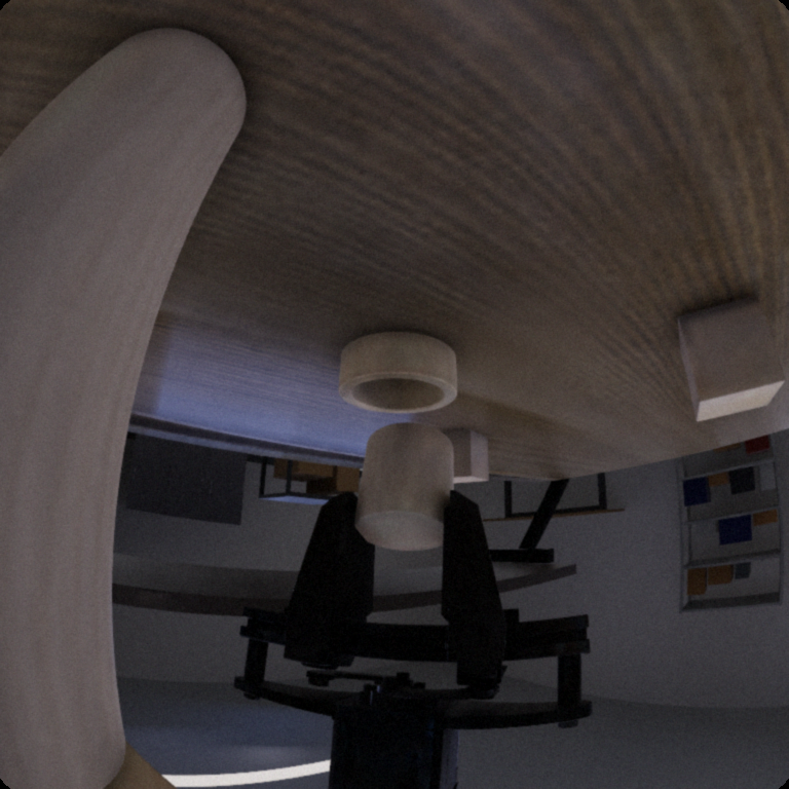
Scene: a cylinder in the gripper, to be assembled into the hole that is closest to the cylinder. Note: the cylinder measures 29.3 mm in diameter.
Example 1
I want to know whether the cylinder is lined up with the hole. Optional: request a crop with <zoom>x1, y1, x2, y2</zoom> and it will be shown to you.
<zoom>270, 340, 510, 580</zoom>
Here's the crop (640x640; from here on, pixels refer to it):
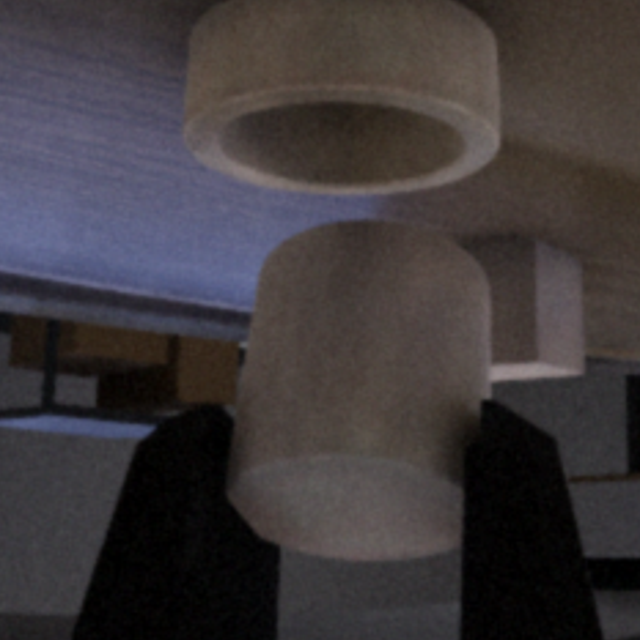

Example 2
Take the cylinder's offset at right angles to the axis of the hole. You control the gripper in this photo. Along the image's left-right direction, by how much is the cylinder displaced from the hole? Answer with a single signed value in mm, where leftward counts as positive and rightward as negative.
-4.6 mm

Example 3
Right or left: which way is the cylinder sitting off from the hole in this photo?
right

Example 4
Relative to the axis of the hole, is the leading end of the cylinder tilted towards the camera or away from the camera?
Away

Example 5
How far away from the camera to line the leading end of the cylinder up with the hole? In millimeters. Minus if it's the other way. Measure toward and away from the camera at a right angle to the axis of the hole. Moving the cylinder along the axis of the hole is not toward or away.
0.0

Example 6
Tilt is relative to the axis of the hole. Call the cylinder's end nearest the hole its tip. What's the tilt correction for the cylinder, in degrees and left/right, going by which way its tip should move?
3° left

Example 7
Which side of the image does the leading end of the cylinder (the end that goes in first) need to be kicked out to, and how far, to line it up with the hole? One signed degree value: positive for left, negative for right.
3°

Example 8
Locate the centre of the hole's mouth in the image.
(340, 150)

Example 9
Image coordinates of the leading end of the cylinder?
(373, 292)

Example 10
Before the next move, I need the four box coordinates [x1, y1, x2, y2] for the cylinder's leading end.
[259, 218, 489, 354]

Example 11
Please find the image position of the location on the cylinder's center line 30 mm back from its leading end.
(356, 510)

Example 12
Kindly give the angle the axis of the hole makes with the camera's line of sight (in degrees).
71°

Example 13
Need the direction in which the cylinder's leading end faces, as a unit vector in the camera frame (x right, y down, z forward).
[0.09, -0.72, 0.69]

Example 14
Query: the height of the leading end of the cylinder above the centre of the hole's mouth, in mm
19.0 mm

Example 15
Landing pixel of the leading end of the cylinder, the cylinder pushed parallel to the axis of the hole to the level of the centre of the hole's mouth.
(375, 151)

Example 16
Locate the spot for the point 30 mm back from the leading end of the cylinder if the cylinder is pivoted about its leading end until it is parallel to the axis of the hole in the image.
(369, 530)
